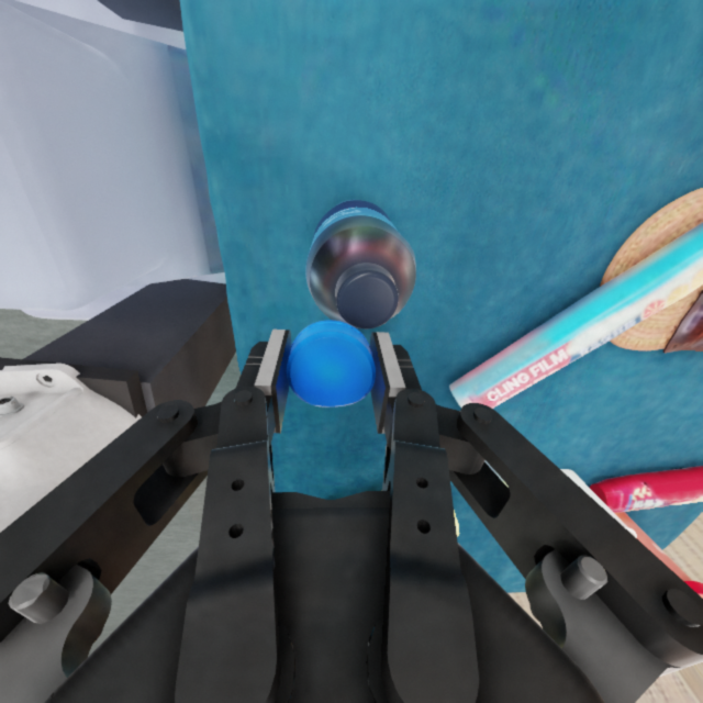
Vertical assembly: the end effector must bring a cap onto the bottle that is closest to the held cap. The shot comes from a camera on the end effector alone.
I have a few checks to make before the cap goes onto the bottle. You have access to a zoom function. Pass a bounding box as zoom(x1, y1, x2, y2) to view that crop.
zoom(220, 250, 410, 440)
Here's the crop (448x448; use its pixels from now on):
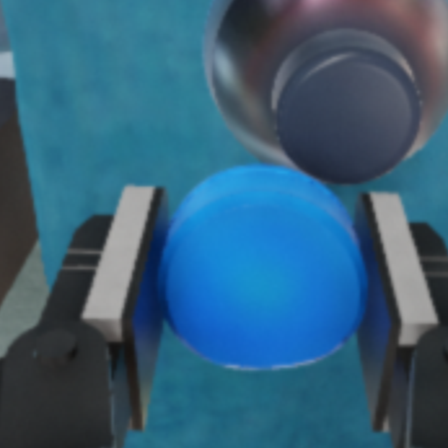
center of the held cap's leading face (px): (262, 256)
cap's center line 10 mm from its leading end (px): (262, 280)
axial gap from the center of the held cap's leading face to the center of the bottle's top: 18 mm
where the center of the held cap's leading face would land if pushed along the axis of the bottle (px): (263, 210)

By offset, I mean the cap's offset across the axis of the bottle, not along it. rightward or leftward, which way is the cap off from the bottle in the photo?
leftward

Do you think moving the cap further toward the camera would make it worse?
No

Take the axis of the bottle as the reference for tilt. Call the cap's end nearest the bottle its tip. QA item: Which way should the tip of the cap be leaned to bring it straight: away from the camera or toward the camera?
The tip should be leaned 8° toward the camera.

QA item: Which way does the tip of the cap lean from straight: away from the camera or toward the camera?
The tip leans 8° away from the camera.
